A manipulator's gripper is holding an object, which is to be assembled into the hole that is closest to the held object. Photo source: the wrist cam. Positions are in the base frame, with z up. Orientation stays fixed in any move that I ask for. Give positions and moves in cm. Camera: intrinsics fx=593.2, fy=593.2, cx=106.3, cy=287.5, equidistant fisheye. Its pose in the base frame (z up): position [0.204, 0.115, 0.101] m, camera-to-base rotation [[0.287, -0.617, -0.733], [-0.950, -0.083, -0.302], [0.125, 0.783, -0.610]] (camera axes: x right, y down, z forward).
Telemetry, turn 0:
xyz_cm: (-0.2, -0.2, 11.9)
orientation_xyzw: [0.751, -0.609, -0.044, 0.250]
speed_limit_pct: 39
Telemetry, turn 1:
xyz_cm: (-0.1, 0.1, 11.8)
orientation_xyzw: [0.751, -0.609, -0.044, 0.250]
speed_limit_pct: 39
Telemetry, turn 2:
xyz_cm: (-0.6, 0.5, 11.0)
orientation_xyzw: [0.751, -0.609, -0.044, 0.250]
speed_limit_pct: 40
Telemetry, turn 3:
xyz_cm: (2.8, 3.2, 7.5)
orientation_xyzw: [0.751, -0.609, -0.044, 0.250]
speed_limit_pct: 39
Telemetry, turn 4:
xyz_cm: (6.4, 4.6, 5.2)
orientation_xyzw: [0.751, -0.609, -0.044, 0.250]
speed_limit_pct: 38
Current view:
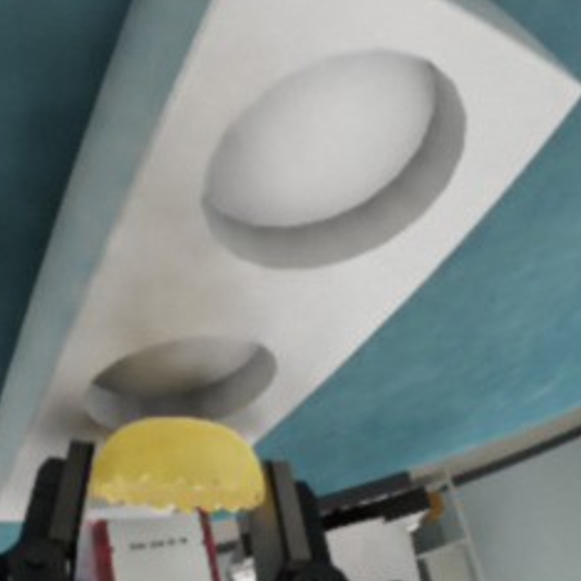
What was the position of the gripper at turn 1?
(-0.1, 0.1, 11.8)

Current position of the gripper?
(6.4, 4.6, 5.2)

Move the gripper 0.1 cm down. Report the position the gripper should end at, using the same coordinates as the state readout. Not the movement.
(6.4, 4.6, 5.1)
